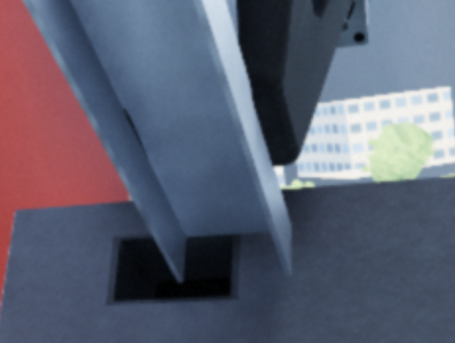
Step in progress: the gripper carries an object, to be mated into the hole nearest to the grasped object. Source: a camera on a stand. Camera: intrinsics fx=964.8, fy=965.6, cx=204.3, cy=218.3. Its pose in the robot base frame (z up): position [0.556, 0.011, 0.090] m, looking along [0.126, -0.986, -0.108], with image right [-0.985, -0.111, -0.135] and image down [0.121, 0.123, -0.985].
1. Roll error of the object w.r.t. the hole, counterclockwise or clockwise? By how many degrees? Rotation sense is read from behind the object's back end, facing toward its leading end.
Counterclockwise, 2°
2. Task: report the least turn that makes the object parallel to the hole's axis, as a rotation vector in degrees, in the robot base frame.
[-4, 3, -3]
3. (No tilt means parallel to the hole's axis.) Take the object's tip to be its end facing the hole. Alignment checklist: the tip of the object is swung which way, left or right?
left
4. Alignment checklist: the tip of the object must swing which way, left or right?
right
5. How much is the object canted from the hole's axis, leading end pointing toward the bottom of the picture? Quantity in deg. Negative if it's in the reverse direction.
4
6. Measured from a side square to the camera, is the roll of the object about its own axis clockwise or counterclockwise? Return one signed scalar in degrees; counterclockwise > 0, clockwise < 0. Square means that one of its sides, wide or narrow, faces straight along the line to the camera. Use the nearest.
-22
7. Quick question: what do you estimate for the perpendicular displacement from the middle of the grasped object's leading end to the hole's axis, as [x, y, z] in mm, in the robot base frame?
[8.2, -1.4, 0.3]
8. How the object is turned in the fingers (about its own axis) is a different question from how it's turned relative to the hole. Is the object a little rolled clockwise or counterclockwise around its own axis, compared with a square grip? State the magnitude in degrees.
0°
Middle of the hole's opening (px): [173, 266]
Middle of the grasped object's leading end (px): [234, 254]
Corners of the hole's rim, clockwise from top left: [119, 239], [233, 232], [230, 295], [113, 301]
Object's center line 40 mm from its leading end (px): [137, 17]
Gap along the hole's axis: 3 mm
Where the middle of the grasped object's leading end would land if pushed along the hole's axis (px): [241, 263]
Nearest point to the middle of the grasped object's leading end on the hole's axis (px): [165, 257]
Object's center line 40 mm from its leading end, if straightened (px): [103, 54]
